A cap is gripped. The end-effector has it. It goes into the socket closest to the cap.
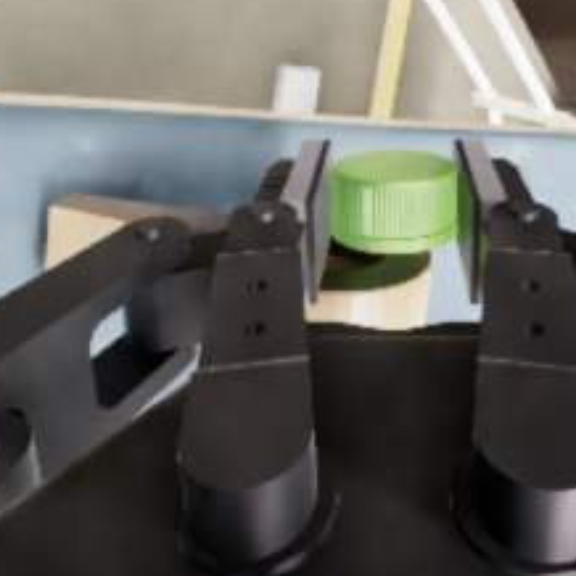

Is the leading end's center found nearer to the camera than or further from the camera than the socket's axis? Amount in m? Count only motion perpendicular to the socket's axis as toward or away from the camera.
Further, 0.0002 m

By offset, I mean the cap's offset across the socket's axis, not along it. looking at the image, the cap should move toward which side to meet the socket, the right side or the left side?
the left side

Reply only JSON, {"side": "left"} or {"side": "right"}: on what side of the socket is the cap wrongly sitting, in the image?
{"side": "right"}

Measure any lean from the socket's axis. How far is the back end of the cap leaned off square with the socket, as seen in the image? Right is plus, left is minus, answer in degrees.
-7°

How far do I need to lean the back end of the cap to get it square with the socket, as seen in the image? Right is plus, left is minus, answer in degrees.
7°

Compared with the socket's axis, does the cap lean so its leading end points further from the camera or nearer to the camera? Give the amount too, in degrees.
0°
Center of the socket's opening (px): [325, 241]
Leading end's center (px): [394, 228]
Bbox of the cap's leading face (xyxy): [331, 207, 458, 254]
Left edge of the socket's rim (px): [260, 234]
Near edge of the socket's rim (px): [318, 269]
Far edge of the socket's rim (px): [331, 219]
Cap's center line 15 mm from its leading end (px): [394, 166]
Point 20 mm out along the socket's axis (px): [334, 160]
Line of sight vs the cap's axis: 70°
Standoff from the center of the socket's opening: 0.0051 m
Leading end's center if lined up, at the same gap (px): [327, 221]
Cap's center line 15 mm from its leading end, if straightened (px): [402, 167]
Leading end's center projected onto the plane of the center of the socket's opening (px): [392, 249]
